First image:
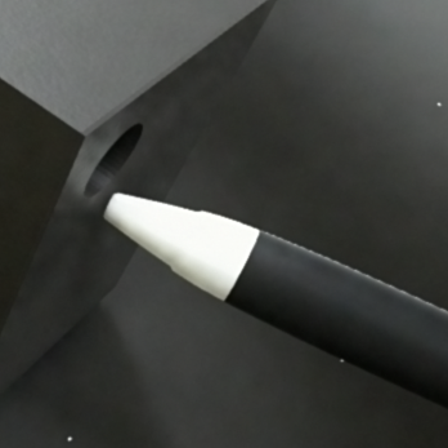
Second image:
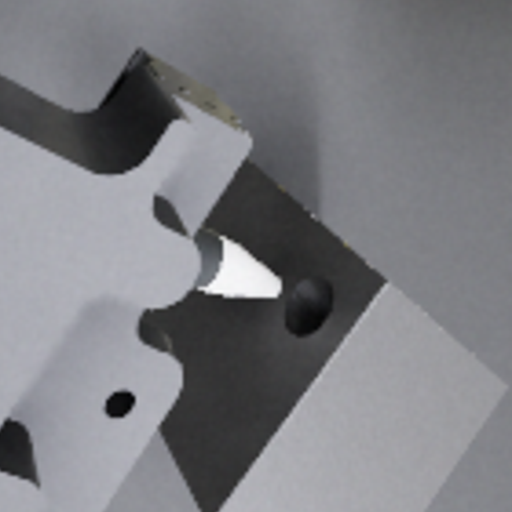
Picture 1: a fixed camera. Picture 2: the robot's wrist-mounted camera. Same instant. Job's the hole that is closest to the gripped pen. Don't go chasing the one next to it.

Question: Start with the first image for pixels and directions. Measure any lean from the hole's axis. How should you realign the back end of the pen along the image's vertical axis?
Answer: Tilt it down
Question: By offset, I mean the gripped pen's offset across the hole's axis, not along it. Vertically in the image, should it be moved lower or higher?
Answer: Higher
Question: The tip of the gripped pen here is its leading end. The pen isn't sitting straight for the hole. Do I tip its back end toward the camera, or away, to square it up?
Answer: Toward
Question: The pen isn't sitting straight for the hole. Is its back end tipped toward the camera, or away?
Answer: Away
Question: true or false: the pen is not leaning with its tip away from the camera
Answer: true
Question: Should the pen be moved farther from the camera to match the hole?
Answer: No
